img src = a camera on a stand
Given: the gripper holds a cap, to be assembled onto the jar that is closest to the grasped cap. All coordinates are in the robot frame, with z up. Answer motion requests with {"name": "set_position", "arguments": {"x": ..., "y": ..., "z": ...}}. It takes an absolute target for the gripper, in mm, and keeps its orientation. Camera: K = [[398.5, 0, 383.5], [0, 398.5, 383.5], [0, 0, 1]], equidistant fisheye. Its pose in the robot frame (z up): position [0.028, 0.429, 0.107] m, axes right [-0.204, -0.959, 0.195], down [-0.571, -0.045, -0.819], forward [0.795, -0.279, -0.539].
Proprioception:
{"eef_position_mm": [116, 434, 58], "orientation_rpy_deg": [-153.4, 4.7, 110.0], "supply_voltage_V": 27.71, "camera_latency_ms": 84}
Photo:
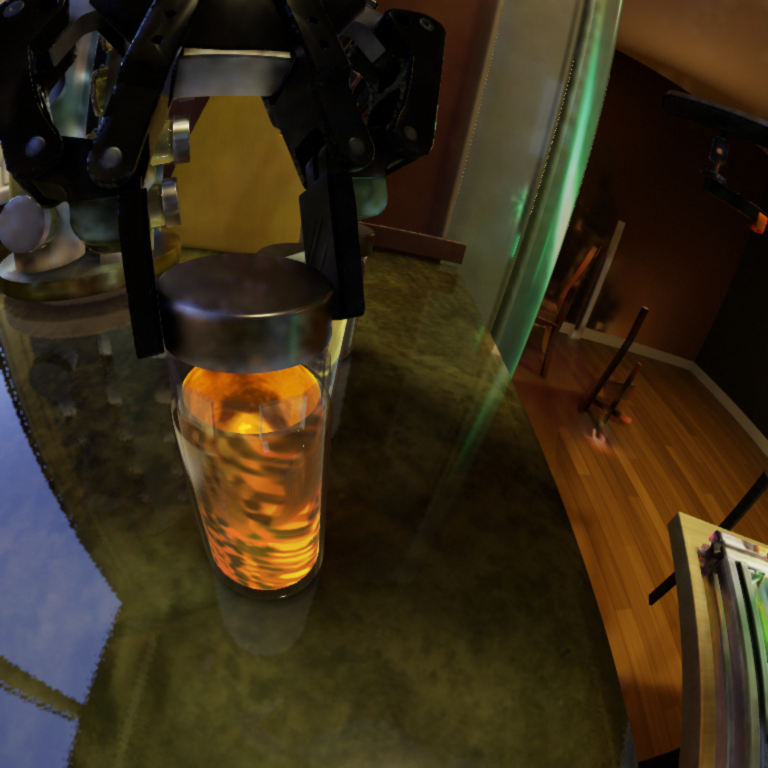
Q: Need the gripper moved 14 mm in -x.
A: {"name": "set_position", "arguments": {"x": 102, "y": 434, "z": 58}}
